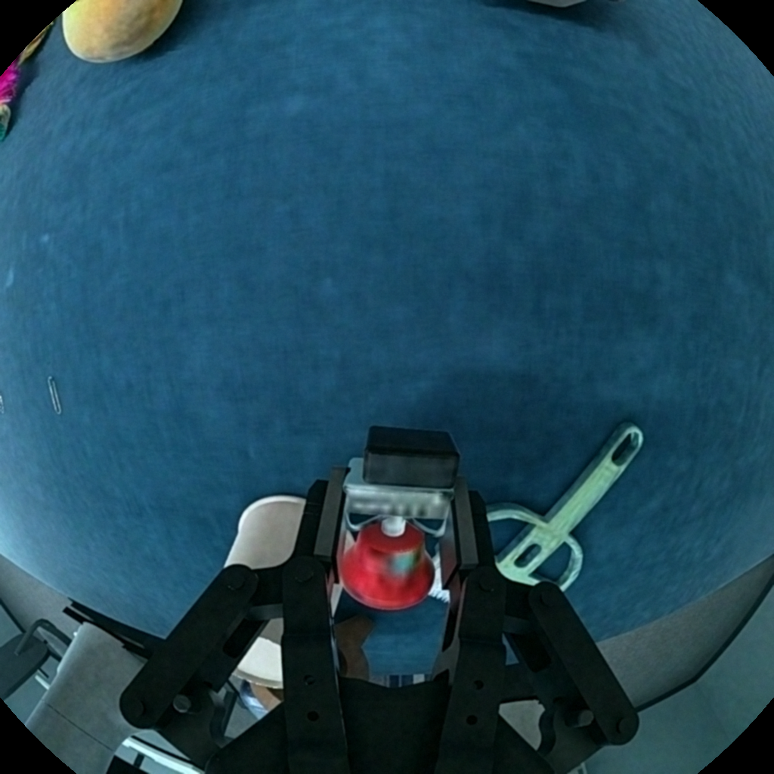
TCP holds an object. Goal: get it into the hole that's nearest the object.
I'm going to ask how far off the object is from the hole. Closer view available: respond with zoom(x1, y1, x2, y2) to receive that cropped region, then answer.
zoom(170, 360, 560, 750)
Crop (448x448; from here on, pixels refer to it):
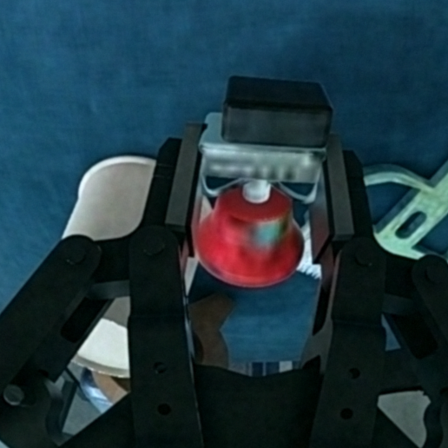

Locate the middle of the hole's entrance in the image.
(165, 347)

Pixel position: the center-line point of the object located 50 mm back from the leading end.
(263, 133)

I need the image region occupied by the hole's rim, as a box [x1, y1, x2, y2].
[125, 315, 203, 381]

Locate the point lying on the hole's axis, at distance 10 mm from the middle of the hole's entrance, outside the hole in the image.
(170, 340)

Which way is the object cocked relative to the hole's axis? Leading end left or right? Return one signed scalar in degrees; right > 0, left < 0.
16

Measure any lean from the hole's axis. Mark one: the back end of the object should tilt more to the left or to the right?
right

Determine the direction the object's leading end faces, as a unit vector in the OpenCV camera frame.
[-0.09, 0.97, 0.23]

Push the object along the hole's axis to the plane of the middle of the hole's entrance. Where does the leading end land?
(180, 352)

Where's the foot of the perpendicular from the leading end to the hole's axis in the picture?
(227, 242)

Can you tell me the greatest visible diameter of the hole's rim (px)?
80 px

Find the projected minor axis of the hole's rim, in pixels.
63 px

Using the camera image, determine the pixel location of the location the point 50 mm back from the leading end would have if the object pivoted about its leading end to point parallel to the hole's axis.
(309, 144)

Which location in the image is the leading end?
(248, 249)
